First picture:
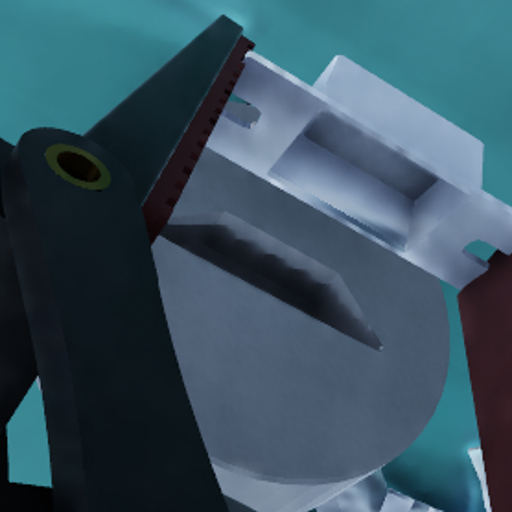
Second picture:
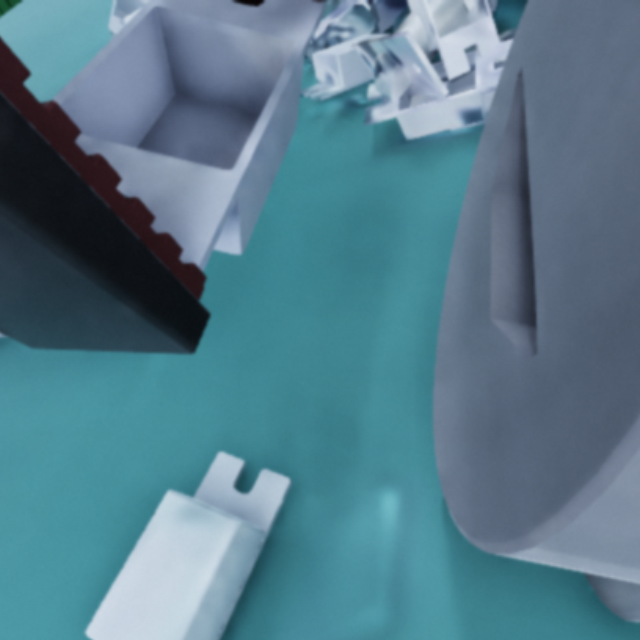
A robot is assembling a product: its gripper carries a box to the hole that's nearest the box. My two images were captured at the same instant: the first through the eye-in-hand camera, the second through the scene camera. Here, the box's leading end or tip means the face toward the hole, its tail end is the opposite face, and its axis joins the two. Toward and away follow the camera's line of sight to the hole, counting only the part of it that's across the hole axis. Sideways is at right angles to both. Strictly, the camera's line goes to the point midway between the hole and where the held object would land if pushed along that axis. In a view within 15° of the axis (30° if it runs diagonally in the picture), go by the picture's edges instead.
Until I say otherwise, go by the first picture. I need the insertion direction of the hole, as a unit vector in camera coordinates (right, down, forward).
[-0.50, 0.55, 0.67]
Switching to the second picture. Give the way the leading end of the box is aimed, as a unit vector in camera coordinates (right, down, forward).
[0.98, 0.20, -0.01]
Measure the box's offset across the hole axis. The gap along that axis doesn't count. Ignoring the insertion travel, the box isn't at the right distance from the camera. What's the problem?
It's too close to the camera.
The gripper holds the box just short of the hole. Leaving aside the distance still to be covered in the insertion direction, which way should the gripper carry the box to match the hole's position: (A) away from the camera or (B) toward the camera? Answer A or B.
A
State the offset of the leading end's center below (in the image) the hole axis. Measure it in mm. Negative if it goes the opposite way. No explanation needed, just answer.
-3.6
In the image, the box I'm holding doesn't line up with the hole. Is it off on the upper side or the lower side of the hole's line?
upper
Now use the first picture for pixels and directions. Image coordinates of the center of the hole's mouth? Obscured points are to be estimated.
[275, 267]
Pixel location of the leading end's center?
[340, 194]
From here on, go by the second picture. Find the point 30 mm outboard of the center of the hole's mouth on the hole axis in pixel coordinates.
[325, 178]
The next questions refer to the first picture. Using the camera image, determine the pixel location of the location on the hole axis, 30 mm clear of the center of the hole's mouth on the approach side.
[341, 195]
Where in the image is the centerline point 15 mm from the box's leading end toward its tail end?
[381, 150]
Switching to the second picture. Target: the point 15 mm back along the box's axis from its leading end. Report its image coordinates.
[181, 124]
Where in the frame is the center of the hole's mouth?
[508, 212]
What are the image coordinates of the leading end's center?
[280, 144]
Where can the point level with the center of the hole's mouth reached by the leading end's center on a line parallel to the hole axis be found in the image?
[525, 189]
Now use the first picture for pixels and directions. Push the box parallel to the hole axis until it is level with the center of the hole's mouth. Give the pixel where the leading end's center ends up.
[258, 283]
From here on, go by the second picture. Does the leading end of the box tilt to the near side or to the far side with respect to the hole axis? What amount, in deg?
far side, 1°
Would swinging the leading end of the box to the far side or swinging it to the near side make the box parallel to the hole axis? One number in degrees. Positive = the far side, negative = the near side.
-1
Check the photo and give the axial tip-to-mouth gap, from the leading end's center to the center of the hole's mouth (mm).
36.3 mm
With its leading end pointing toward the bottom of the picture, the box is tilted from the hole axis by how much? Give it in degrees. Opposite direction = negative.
1
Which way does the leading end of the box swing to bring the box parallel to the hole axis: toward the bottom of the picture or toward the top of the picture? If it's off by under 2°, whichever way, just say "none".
none
